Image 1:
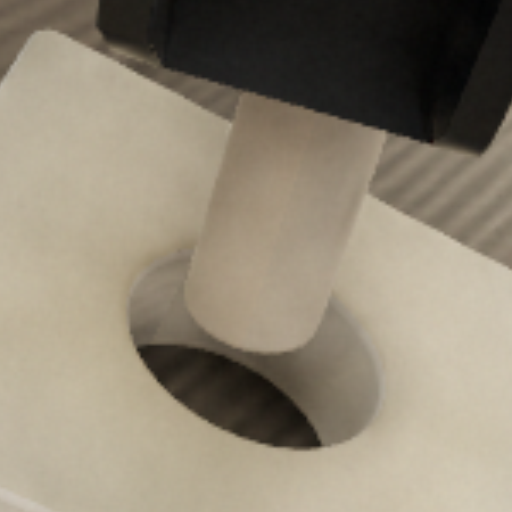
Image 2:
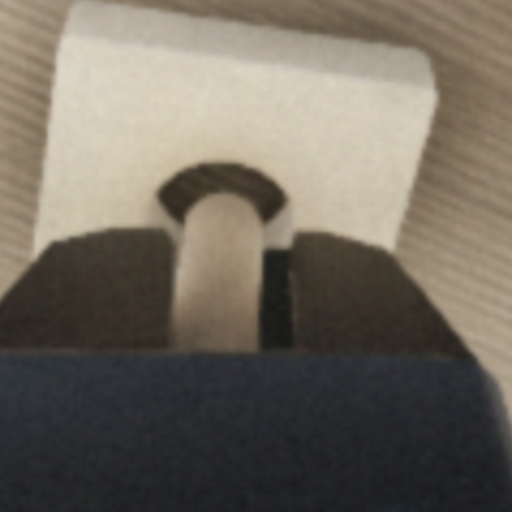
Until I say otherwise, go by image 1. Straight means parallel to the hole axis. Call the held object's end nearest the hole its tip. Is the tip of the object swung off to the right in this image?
Yes.
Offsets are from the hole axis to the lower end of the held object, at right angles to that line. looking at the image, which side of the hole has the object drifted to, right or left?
left
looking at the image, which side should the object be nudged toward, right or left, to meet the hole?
right
